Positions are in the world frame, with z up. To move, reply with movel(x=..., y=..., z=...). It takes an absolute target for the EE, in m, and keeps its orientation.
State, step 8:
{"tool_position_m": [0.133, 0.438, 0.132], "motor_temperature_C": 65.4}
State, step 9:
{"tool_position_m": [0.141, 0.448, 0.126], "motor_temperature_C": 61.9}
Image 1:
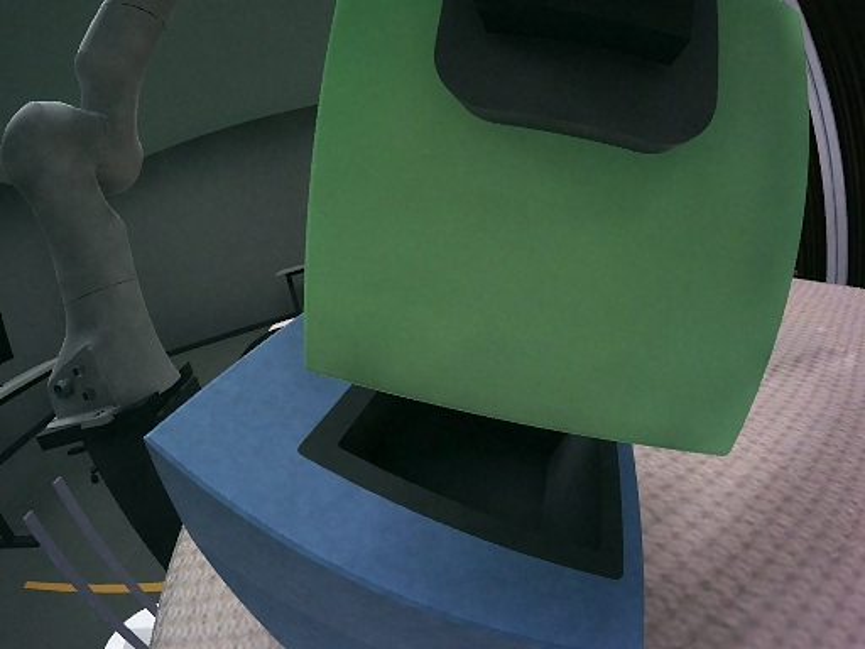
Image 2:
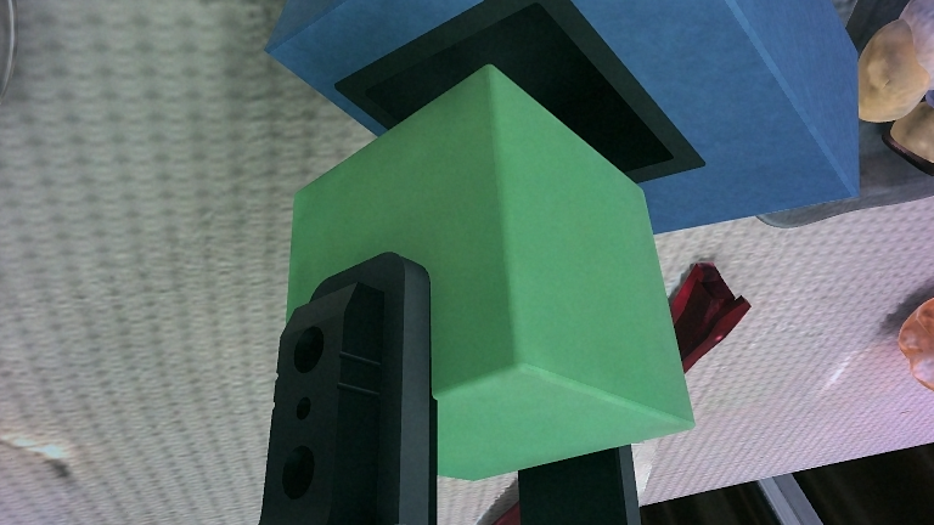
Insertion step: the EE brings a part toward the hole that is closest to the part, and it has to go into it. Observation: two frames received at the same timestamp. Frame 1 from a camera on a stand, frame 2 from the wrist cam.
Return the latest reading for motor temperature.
61.9 C
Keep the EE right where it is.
movel(x=0.141, y=0.448, z=0.126)
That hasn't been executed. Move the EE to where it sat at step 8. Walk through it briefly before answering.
Now at [0.141, 0.448, 0.126]
Move by [-0.008, -0.010, 0.006]
x: 0.141 - 0.008 = 0.133
y: 0.448 - 0.010 = 0.438
z: 0.126 + 0.006 = 0.132
So: movel(x=0.133, y=0.438, z=0.132)
